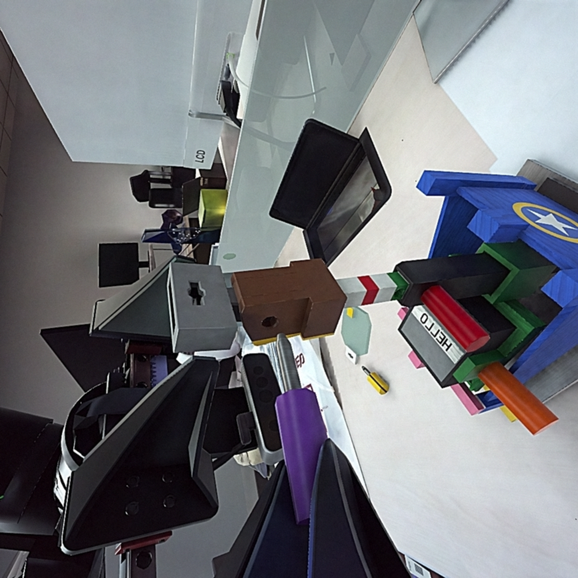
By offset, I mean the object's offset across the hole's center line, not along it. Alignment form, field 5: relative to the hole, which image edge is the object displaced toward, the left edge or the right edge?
Right edge
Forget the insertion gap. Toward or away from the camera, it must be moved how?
Away from the camera
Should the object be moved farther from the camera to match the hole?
Yes
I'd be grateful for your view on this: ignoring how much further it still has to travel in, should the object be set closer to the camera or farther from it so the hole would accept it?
farther
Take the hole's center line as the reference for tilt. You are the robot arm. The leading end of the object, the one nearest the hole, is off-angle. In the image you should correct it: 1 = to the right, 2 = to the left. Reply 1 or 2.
2
